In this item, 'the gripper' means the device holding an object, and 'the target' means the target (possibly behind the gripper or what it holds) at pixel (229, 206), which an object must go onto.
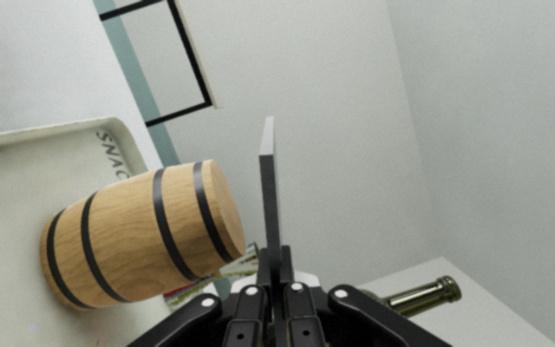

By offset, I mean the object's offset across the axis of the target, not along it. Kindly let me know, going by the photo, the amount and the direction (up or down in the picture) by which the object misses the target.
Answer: Down, 24 mm
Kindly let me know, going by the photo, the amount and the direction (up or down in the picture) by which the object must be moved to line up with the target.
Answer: Up, 24 mm
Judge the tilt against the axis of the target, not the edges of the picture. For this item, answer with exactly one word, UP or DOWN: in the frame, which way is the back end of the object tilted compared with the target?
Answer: DOWN
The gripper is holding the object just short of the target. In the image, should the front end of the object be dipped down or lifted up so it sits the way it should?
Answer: down
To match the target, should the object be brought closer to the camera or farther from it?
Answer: Farther
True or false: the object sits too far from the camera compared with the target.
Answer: False
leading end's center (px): (271, 225)
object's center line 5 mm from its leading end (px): (278, 224)
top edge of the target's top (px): (213, 159)
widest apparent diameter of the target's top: 101 px
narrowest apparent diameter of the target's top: 17 px
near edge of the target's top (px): (218, 207)
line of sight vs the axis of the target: 81 deg
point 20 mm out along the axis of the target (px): (253, 198)
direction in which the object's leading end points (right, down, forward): [-1.00, 0.07, 0.01]
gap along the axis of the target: 28 mm
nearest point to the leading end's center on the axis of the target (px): (262, 195)
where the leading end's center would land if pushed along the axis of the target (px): (235, 237)
